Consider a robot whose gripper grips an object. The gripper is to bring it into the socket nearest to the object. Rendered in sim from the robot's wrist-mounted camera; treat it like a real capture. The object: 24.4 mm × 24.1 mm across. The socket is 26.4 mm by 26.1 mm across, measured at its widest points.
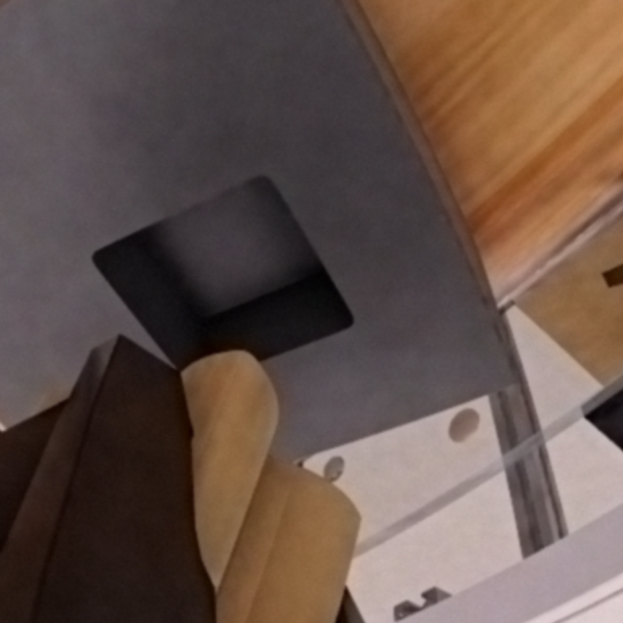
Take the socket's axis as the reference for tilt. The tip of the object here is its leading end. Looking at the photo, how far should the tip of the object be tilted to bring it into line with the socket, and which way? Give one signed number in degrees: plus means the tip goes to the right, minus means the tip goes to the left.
-12°
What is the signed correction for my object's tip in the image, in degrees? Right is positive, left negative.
-12°
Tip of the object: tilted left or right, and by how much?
Right by 12°
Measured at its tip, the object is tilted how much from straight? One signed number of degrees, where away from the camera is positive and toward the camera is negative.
-4°
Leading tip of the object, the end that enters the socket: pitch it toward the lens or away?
Away
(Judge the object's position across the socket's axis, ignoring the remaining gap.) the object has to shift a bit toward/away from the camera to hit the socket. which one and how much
away, 4 mm
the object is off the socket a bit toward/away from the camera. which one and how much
toward, 4 mm
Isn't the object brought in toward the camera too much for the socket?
Yes
